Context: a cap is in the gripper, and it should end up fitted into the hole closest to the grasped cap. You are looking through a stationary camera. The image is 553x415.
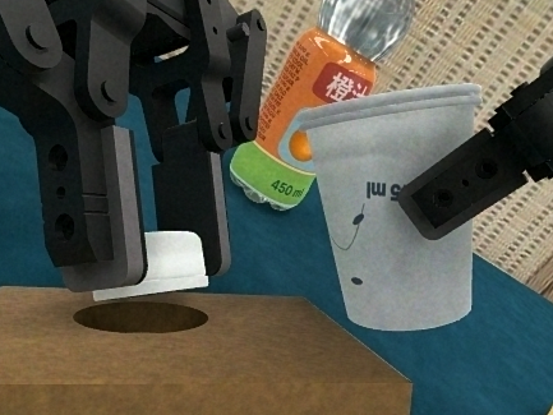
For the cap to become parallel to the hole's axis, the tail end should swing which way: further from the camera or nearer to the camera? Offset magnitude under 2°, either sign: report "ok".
Nearer
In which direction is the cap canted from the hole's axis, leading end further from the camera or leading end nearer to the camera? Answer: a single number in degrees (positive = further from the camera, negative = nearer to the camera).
-11.2
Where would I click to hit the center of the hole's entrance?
[143, 315]
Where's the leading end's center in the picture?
[153, 295]
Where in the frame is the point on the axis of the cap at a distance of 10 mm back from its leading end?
[149, 259]
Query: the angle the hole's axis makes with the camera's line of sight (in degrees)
76.2
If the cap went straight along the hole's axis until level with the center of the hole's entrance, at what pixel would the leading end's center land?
[152, 314]
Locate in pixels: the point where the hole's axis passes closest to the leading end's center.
[144, 296]
